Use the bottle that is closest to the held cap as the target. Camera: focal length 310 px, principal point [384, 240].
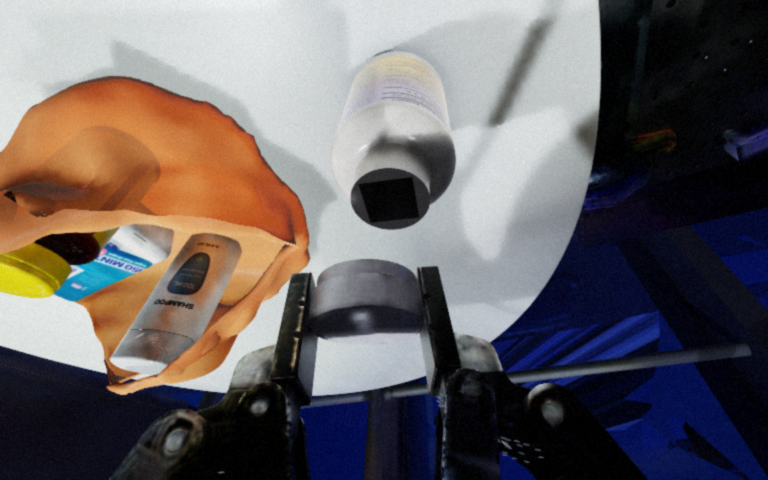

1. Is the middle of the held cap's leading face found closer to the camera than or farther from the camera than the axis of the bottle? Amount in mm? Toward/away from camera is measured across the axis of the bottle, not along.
farther, 14.2 mm
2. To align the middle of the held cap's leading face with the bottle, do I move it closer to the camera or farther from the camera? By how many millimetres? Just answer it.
closer, 14.2 mm
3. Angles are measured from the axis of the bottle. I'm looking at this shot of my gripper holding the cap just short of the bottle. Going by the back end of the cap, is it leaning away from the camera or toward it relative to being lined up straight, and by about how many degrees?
Away from the camera, 8°
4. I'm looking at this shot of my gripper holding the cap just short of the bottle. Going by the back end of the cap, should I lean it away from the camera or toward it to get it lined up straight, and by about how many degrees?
Toward the camera, 8°
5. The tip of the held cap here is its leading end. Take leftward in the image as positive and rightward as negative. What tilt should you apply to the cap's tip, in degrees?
-5°
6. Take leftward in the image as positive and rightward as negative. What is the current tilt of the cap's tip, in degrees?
5°
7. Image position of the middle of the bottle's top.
[389, 201]
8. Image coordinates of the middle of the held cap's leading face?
[367, 284]
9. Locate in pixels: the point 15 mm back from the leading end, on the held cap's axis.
[367, 324]
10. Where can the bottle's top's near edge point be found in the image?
[393, 167]
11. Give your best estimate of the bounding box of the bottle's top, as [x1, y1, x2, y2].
[350, 168, 430, 229]
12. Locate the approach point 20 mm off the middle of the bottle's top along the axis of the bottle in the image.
[387, 238]
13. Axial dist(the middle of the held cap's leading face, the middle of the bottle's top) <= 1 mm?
no
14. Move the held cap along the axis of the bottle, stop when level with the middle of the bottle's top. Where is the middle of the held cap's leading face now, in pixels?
[374, 225]
